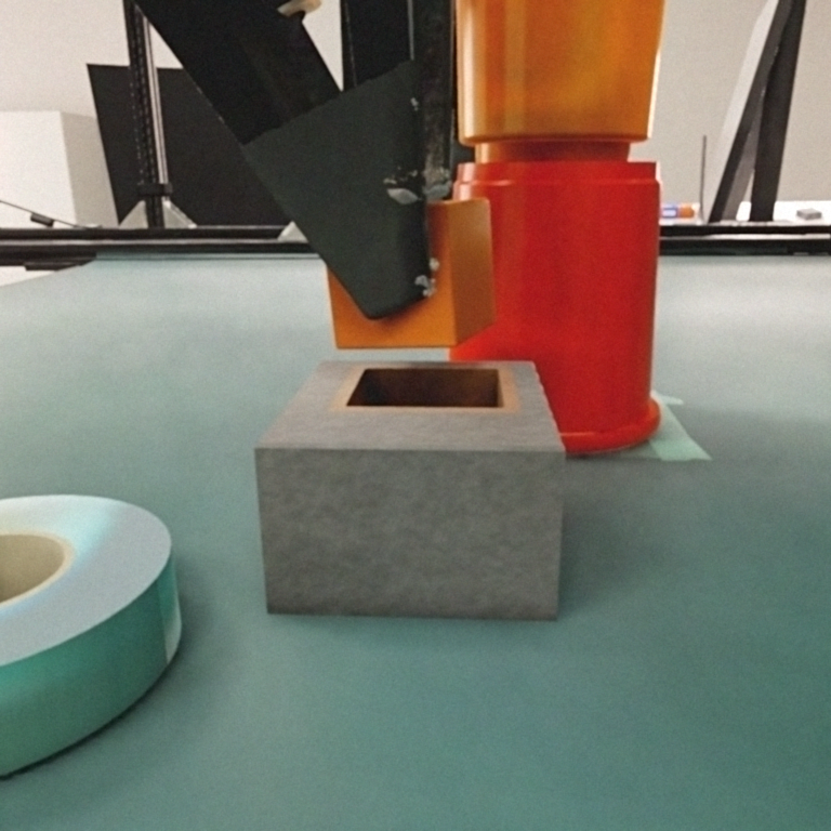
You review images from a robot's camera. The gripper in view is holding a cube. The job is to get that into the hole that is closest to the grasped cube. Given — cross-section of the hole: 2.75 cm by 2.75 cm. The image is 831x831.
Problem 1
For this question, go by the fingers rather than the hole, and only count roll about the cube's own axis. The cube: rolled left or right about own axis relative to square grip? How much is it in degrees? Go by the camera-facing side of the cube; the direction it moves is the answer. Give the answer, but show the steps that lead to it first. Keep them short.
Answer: Across its lower end, its midline runs from (363, 337) to (479, 335)
Square in the fingers, that would run from (358, 340) to (482, 332)
So it's rolled about 15° left
Answer: 15 degrees left
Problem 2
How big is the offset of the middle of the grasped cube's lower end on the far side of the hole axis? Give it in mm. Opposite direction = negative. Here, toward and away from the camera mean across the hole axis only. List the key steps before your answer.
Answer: Lower end at (419, 336), hole at (428, 386)
Gap along the axis ≈ 7.9 mm
Pushed straight in, it lands at (419, 375)
Its miss has a component of 10.6 px farther from the camera
Scale that way ≈ 1.33 px/mm
Offset = 10.6 / 1.33 = 8.0 mm
Answer: 8.0
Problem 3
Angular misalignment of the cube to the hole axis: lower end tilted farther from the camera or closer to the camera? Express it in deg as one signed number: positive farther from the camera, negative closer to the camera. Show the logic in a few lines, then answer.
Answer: Lower end at (419, 336)
10 mm back along its center line: (414, 285)
If it were straight, that would be at (419, 285)
The difference has a component of 0.2 px farther from the camera
At about 0.71 px/mm, that's 0.2 / 0.71 = 0.3 mm
Its upper end leans asin(0.3 / 10) = 2° that way, so its lower end points closer to the camera
Answer: -2
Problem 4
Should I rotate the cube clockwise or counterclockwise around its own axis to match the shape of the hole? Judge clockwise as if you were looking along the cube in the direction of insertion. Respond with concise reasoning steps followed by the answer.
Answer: Across its lower end, its midline runs from (363, 337) to (479, 335)
Matched to the hole, that would run from (357, 341) to (482, 331)
So it's rolled about 19° clockwise
Answer: counterclockwise
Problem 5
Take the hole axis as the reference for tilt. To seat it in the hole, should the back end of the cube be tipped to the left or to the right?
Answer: right
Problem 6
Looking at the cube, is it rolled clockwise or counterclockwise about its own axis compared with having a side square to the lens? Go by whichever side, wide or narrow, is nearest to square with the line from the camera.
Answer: clockwise
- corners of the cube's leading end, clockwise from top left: (334, 350), (389, 326), (498, 323), (457, 348)
